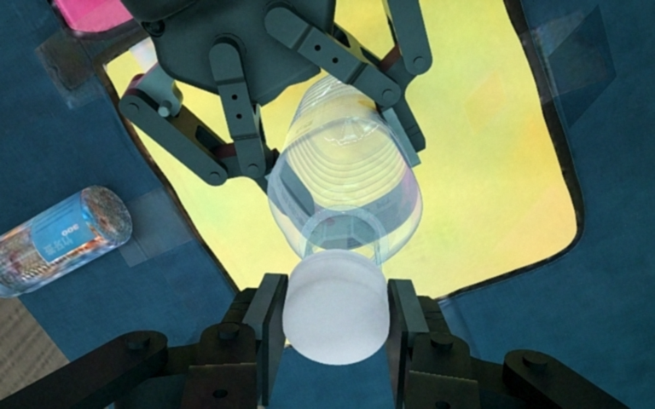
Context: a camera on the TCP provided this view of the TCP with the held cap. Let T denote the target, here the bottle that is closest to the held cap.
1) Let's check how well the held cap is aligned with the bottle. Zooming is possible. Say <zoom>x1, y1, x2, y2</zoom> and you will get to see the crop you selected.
<zoom>250, 200, 410, 360</zoom>
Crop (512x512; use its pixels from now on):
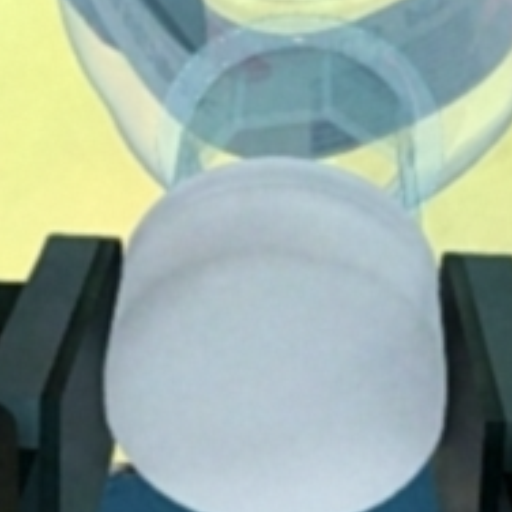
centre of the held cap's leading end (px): [279, 290]
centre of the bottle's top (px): [298, 219]
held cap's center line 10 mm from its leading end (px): [276, 356]
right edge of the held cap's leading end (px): [439, 299]
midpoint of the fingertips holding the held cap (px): [275, 366]
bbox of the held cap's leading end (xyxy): [121, 155, 440, 414]
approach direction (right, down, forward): [0.05, -0.40, 0.92]
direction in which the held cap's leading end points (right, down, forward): [0.05, -0.47, 0.88]
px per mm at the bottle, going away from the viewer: 8.5
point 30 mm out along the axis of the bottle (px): [291, 399]
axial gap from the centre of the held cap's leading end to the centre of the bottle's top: 0.0069 m
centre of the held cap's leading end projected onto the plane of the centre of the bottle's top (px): [281, 254]
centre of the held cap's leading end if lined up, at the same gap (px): [296, 255]
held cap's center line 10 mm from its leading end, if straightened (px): [276, 349]

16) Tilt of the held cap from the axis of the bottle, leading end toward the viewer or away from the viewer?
toward

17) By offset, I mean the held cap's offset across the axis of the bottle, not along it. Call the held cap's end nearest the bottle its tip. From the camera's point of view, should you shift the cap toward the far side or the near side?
The near side

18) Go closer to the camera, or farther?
Closer.
